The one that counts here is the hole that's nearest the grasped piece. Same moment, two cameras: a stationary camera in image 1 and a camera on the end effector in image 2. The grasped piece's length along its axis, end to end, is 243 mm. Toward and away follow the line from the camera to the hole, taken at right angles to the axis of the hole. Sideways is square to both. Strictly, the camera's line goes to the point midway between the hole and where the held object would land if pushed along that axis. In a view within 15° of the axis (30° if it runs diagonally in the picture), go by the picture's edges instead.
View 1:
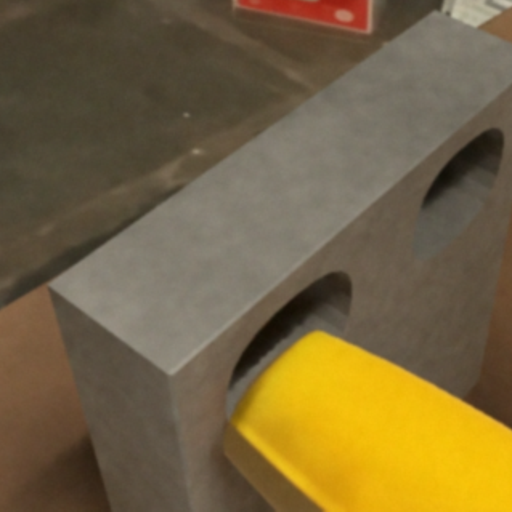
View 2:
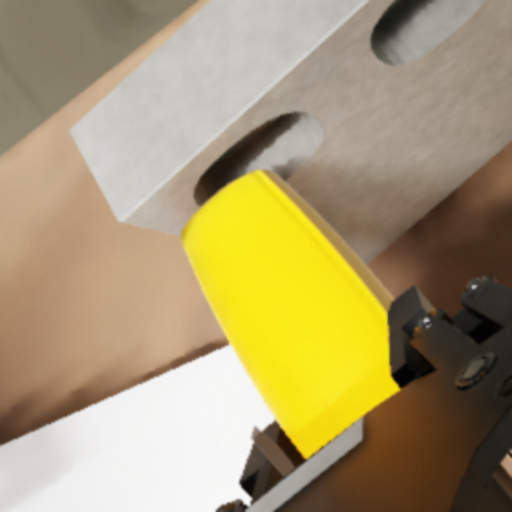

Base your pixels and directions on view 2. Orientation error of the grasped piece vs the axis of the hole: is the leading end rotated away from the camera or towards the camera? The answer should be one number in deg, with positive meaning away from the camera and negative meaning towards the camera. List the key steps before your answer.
Leading end at (223, 199)
50 mm back along its center line: (355, 384)
If it were straight, that would be at (341, 390)
The difference has a component of 4.0 px away from the camera
At about 1.28 px/mm, that's 4.0 / 1.28 = 3.1 mm
Its rear end leans asin(3.1 / 50) = 4° that way, so its leading end points towards the camera
=> -4
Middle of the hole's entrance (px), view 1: (292, 350)
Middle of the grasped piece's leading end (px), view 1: (262, 383)
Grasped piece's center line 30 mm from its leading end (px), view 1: (414, 492)
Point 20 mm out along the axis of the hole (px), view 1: (385, 412)
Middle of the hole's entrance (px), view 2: (261, 163)
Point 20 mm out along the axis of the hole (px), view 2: (306, 231)
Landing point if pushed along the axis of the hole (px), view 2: (218, 190)
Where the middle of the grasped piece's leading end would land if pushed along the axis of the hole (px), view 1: (250, 375)

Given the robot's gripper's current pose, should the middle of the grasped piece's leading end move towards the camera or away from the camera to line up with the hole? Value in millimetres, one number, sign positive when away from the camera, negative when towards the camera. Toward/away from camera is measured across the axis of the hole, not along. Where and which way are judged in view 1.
+8.2

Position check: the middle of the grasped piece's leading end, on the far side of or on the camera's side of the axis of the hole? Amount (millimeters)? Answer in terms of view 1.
Camera's side, 8.2 mm
